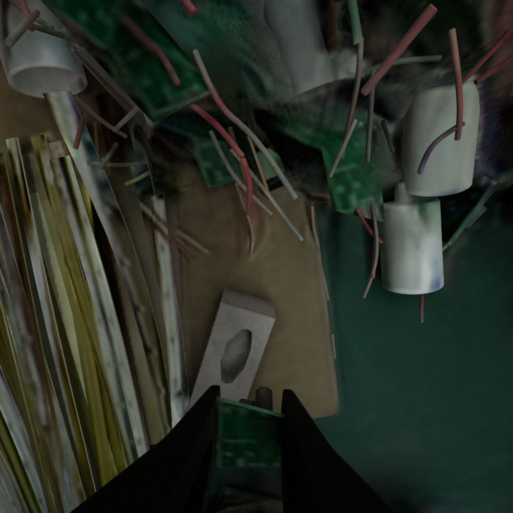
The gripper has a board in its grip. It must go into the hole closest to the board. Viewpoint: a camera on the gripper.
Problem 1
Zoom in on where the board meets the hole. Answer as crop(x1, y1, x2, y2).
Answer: crop(140, 273, 380, 513)
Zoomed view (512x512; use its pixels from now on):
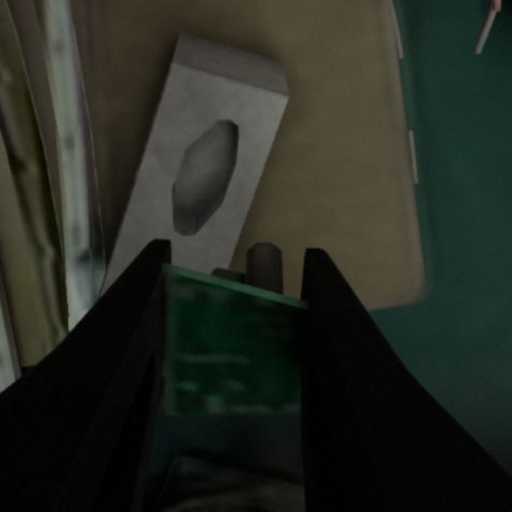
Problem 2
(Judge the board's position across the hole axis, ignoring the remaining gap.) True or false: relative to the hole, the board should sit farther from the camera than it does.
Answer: True
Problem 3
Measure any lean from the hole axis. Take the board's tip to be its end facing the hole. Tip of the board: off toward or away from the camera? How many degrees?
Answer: Toward, 18°
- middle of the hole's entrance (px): [203, 178]
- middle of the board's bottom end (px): [234, 290]
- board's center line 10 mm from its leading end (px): [235, 351]
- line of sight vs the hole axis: 31 degrees
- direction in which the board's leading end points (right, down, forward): [-0.03, -0.51, 0.86]
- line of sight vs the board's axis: 58 degrees
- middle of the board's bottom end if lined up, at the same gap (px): [191, 302]
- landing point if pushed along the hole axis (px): [235, 168]
